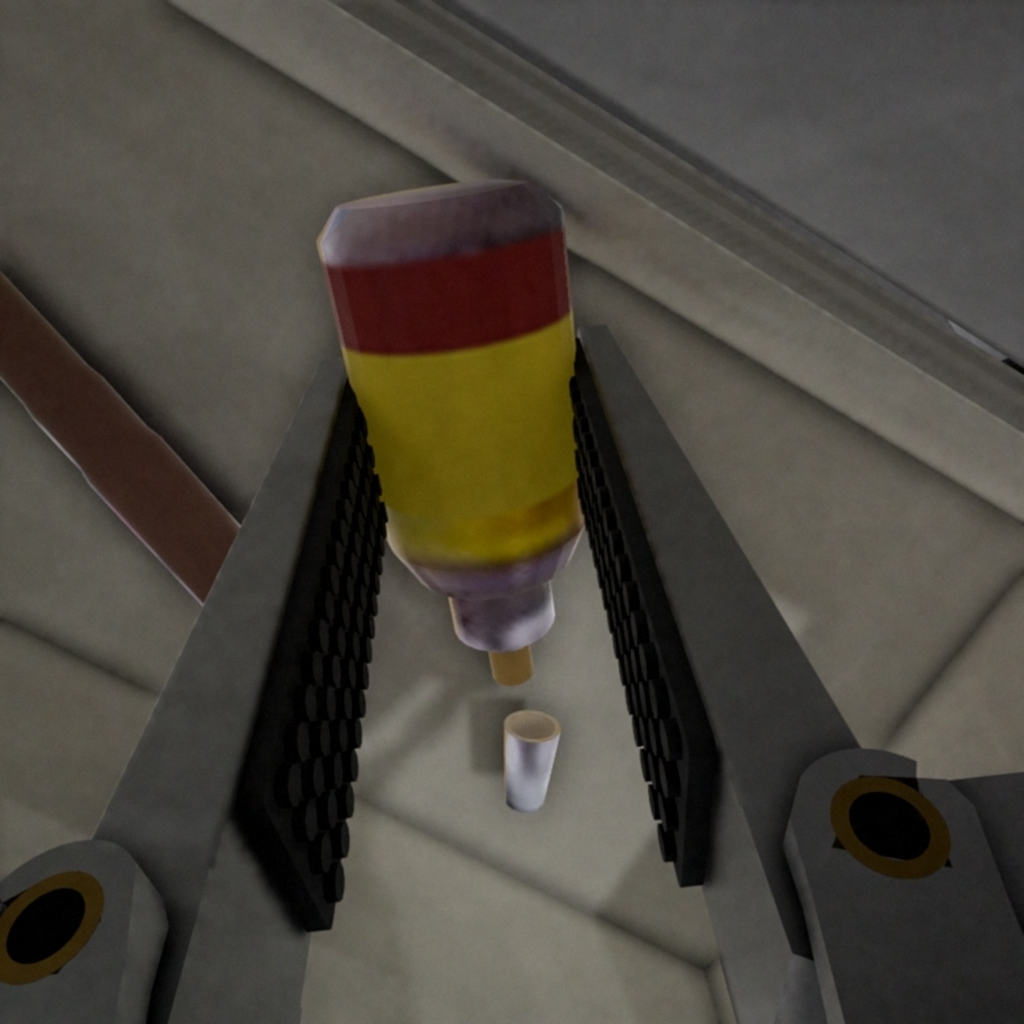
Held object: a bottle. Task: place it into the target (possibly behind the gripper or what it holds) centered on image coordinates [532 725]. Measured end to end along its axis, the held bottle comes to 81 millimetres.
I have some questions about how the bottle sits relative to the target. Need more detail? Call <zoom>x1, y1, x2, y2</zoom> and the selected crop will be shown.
<zoom>360, 510, 670, 820</zoom>
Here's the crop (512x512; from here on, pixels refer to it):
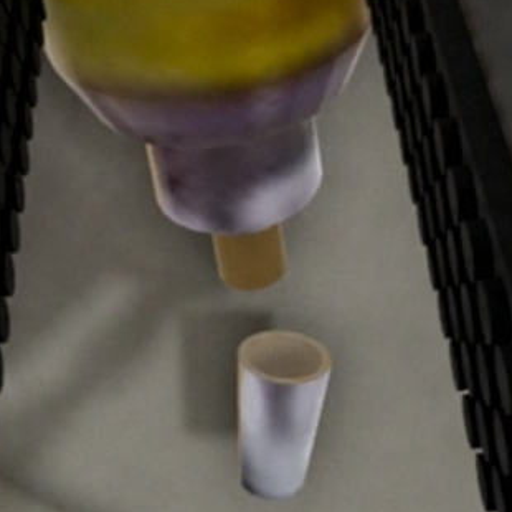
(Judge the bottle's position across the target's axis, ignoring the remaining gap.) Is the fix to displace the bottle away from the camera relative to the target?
Yes
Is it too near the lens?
Yes
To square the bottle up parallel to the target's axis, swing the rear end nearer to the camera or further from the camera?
Further
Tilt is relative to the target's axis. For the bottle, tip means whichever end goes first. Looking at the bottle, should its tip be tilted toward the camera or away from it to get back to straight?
toward
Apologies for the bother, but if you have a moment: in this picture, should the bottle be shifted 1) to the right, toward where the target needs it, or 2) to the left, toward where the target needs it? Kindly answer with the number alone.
1
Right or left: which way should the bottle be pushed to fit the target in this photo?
It should be pushed to the right.
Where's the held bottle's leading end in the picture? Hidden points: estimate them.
(253, 267)
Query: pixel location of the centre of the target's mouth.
(284, 356)
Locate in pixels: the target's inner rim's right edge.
(323, 361)
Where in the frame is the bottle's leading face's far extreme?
(254, 245)
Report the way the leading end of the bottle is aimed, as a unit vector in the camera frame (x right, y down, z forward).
[0.13, 0.88, 0.46]
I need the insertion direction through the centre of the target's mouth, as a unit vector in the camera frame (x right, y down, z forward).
[-0.09, 0.95, 0.28]
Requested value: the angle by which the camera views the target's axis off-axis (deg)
58
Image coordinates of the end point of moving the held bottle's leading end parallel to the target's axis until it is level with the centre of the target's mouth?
(243, 363)
